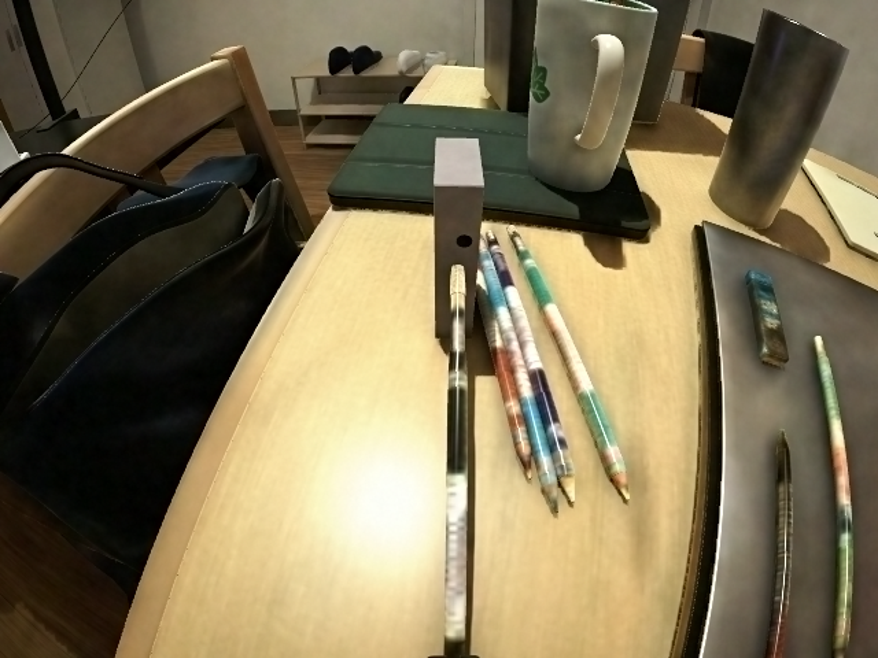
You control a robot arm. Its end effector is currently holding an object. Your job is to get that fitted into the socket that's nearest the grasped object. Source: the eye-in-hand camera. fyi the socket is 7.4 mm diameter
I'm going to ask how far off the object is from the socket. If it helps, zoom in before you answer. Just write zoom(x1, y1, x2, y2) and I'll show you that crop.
zoom(410, 210, 550, 350)
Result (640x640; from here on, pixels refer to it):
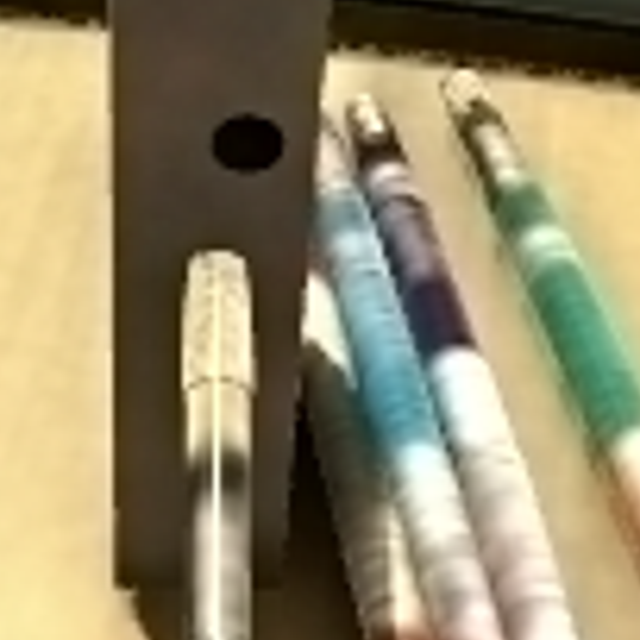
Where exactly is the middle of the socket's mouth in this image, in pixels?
[247, 144]
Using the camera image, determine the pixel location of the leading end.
[217, 262]
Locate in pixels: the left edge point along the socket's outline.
[209, 145]
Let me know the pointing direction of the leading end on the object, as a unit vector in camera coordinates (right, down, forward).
[0.02, -0.89, 0.45]
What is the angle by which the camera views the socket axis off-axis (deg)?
39 degrees
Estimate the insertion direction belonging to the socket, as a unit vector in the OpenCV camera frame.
[0.01, -0.77, 0.64]
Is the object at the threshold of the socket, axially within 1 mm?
no
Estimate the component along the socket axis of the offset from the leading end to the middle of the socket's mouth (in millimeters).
7.3 mm
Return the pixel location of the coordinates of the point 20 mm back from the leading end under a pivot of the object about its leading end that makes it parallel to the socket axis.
[220, 410]
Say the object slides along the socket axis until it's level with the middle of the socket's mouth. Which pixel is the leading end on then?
[216, 213]
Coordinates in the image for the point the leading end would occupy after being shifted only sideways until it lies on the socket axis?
[249, 192]
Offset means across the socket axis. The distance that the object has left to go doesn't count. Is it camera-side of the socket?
No.
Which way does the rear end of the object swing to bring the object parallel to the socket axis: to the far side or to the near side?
near side
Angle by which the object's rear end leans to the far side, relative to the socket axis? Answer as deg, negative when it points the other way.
13
